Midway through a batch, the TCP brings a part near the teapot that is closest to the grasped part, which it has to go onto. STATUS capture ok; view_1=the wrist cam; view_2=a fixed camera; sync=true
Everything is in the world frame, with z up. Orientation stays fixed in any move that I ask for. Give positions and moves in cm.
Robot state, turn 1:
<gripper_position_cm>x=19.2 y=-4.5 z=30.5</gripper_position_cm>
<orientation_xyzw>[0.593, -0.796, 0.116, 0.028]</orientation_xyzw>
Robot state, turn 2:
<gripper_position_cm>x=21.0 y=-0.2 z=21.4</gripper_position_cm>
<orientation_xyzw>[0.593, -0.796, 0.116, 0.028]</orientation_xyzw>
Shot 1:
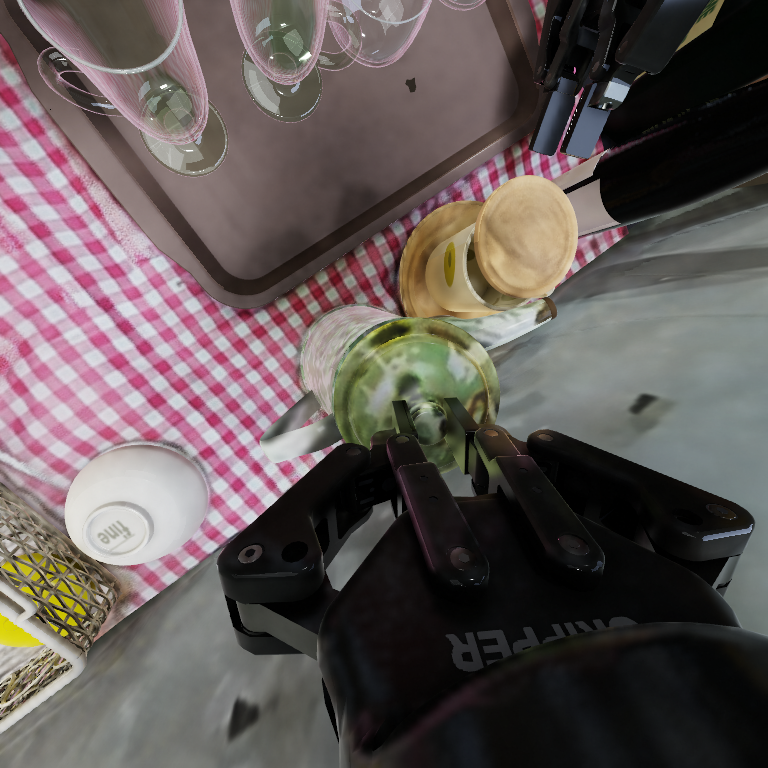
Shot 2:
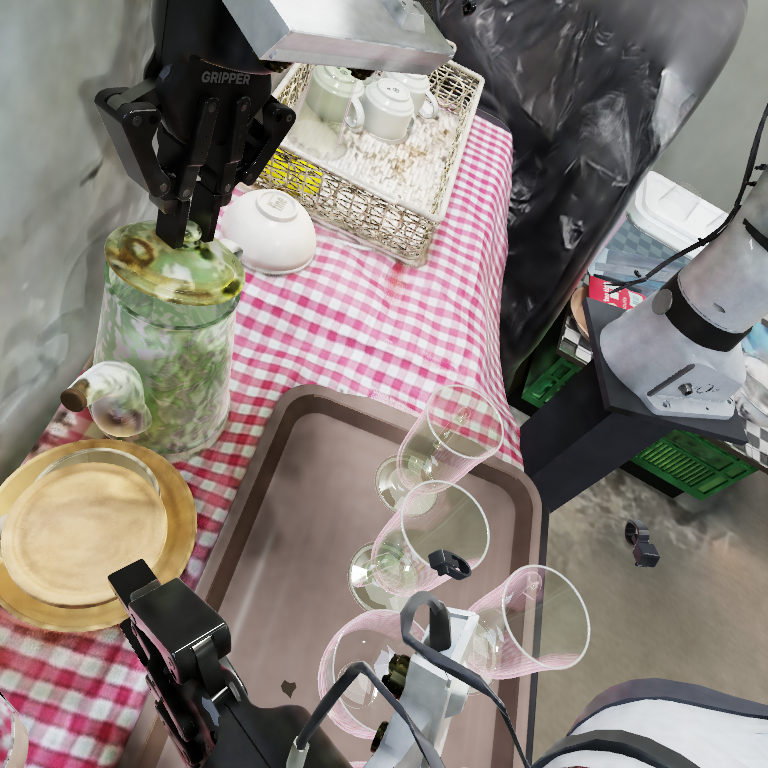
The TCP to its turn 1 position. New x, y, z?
x=19.2 y=-4.5 z=30.5
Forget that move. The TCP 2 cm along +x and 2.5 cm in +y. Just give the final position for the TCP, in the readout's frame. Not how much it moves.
x=23.0 y=2.3 z=21.4
